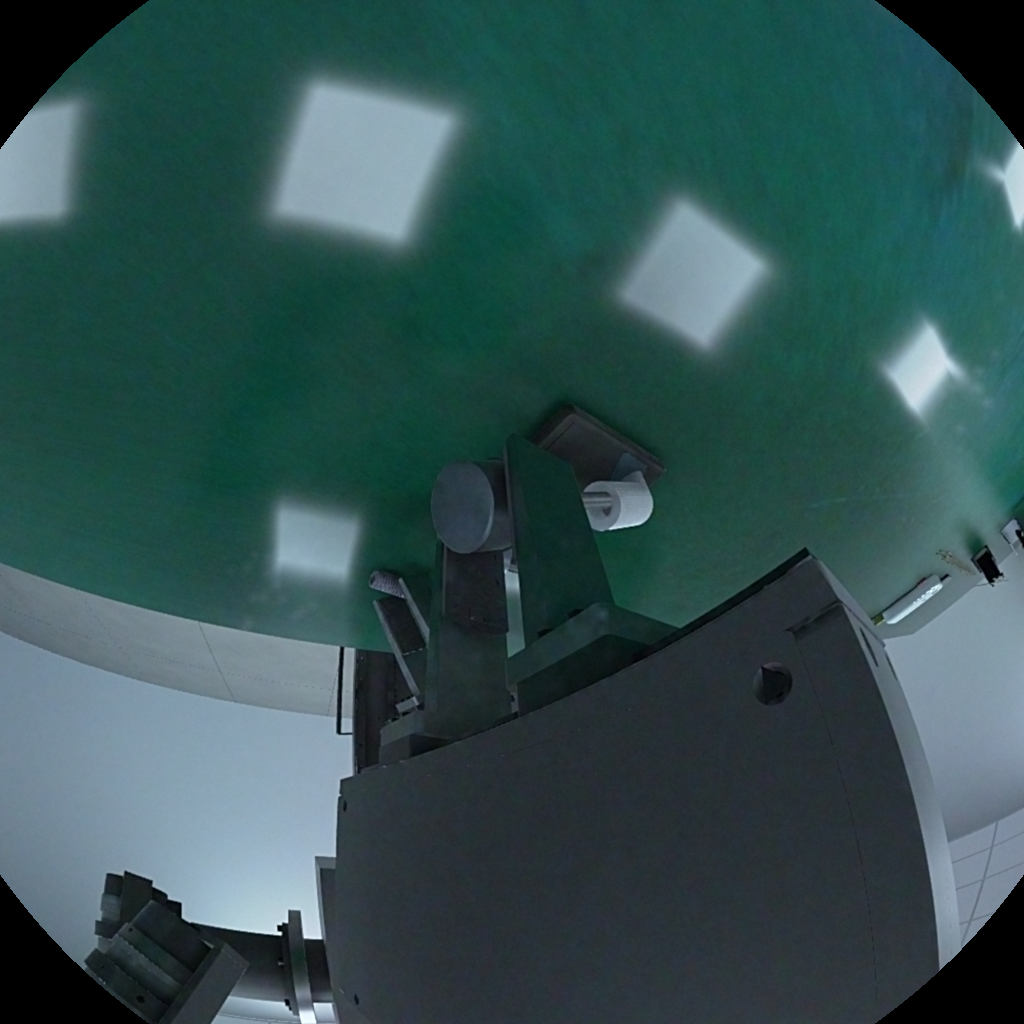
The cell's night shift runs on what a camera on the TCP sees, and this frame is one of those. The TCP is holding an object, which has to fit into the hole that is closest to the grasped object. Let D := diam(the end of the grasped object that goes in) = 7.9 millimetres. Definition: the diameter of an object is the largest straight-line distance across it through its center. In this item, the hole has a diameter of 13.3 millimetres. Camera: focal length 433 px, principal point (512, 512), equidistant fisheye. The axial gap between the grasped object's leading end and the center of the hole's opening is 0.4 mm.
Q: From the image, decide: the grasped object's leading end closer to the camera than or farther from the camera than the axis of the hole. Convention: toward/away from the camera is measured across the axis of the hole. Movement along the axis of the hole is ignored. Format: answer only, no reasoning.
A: closer

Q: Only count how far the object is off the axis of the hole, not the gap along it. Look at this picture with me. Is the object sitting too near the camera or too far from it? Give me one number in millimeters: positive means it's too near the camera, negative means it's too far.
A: +3 mm

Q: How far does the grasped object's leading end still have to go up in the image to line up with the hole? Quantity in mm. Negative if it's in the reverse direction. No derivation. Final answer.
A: -3

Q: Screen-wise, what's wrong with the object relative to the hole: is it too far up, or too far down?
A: It's too far up on the screen.

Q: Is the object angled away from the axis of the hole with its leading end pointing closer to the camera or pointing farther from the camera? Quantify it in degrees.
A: farther, 0.8°
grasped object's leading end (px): (604, 499)
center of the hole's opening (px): (599, 506)
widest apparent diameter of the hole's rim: 28 px
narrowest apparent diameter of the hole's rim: 24 px
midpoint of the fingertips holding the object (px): (502, 493)
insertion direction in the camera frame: [0.67, -0.04, 0.74]
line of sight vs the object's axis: 28.8°
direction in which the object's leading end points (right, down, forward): [0.66, -0.04, 0.75]
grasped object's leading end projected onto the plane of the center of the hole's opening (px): (605, 499)
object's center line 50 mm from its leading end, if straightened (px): (539, 502)
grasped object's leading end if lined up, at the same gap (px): (599, 506)
